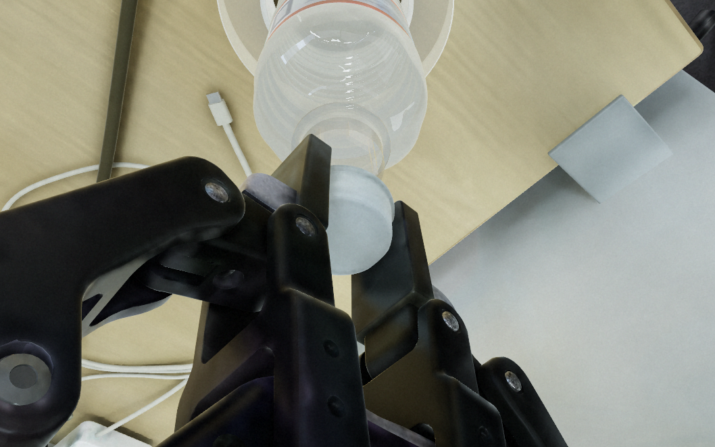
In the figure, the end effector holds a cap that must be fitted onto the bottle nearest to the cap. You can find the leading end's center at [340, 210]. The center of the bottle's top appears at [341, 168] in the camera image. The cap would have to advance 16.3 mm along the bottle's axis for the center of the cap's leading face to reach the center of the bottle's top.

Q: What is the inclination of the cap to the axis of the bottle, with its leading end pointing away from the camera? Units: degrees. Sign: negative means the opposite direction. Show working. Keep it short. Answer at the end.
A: If it were straight, the cap would be seen about 36° from end-on
It's seen about 37° from end-on
Its tail end leans 37 - 36 = 1° further from the camera, so its leading end points nearer to the camera
=> -1
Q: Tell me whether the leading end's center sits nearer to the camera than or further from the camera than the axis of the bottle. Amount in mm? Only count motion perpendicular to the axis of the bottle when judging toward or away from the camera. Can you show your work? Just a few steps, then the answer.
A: Leading end at [340, 210], bottle at [341, 168]
Gap along the axis ≈ 16.3 mm
Pushed straight on, it lands at [340, 177]
Its miss has a component of 9.1 px further from the camera
Scale that way ≈ 2.91 px/mm
Offset = 9.1 / 2.91 = 3.1 mm
=> 3.1 mm further
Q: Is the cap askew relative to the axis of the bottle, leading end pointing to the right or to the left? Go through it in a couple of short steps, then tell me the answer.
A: Leading end at [340, 210]
10 mm back along its center line: [339, 233]
If it were straight, that would be at [340, 233]
The difference has a component of 1.3 px to the left
At about 3.95 px/mm, that's 1.3 / 3.95 = 0.3 mm
Its tail end leans asin(0.3 / 10) = 2° that way, so its leading end points to the right
=> Right
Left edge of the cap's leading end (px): [286, 209]
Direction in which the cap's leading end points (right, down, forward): [0.01, -0.58, 0.82]
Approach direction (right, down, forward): [-0.03, -0.57, 0.82]
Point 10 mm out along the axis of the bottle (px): [341, 187]
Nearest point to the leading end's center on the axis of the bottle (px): [341, 200]
